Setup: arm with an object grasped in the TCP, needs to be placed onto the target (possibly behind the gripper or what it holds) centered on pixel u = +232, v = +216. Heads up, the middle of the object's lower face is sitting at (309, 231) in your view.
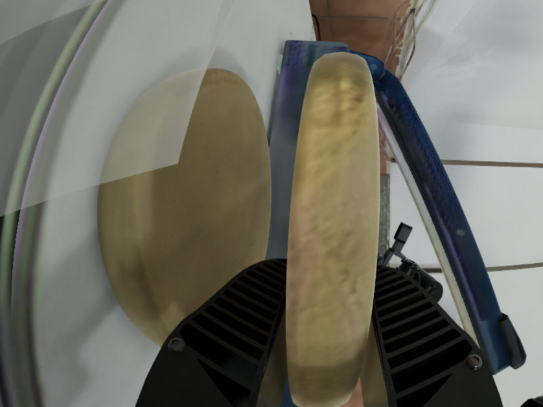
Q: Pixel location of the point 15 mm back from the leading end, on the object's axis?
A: (344, 233)
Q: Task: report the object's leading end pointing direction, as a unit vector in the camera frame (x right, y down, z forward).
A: [-1.00, -0.06, 0.00]
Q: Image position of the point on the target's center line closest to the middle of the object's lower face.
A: (316, 223)
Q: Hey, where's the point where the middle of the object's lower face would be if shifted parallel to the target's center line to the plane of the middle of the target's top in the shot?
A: (216, 222)
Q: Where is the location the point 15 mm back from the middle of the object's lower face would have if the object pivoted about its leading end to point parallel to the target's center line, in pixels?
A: (344, 233)
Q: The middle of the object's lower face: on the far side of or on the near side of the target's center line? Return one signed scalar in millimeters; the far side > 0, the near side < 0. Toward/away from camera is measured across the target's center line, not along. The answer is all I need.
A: -17
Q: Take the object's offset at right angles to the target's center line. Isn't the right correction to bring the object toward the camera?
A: No
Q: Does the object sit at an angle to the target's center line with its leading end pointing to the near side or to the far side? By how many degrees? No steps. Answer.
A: near side, 6.1°
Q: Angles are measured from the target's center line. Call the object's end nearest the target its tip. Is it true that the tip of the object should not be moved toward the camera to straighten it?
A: Yes
